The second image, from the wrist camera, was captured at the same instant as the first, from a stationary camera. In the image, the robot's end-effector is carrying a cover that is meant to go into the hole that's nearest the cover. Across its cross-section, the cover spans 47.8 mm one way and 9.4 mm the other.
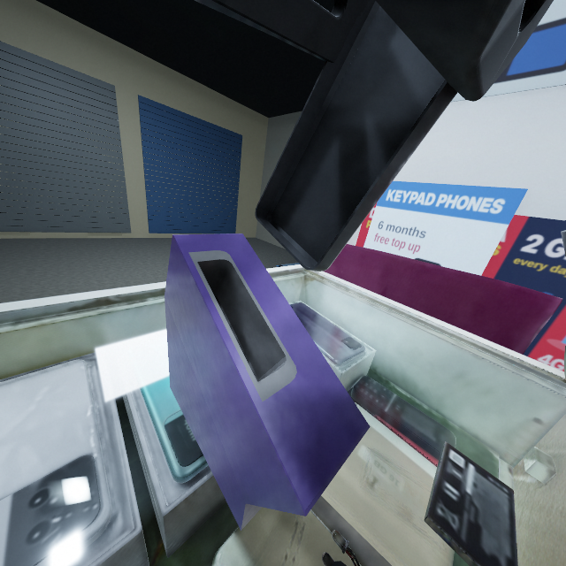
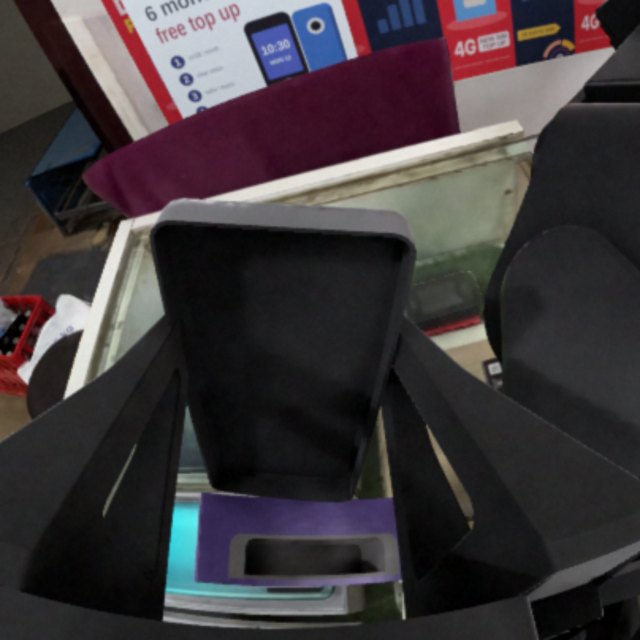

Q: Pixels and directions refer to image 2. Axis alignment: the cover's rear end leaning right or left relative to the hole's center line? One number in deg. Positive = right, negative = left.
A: -10
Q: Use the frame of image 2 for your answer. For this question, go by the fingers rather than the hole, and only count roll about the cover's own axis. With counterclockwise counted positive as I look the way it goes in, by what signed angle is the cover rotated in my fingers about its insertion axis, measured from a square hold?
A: -6°
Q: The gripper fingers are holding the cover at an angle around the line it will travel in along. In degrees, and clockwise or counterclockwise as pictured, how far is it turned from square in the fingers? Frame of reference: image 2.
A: 6 degrees, clockwise
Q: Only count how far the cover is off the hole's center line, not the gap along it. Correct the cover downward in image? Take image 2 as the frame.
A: Yes
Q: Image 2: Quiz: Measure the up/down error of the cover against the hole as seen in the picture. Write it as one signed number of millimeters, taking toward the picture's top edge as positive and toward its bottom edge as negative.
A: +24.9 mm
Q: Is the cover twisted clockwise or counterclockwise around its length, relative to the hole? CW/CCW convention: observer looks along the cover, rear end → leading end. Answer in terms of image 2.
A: clockwise
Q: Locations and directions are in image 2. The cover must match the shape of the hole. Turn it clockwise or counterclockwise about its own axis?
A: counterclockwise
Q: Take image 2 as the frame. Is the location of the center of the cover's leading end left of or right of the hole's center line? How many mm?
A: 16.2 mm left
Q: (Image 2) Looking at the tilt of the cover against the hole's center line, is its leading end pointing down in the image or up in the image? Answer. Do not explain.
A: down
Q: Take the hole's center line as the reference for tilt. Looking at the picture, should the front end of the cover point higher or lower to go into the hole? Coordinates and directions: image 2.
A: higher
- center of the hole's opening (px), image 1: (240, 309)
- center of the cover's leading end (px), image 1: (284, 242)
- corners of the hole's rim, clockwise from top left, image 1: (197, 261), (228, 258), (289, 362), (257, 382)
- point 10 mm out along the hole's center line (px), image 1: (249, 294)
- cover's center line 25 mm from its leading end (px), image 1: (316, 189)
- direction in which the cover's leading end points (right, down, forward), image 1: [-0.49, 0.76, 0.42]
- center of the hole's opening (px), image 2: (317, 557)
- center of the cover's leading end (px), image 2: (282, 487)
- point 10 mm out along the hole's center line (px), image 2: (324, 556)
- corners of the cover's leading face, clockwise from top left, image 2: (220, 469), (347, 480), (346, 502), (215, 490)
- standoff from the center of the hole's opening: 17.9 mm
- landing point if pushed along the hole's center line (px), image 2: (273, 495)
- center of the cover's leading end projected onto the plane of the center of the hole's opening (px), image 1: (268, 269)
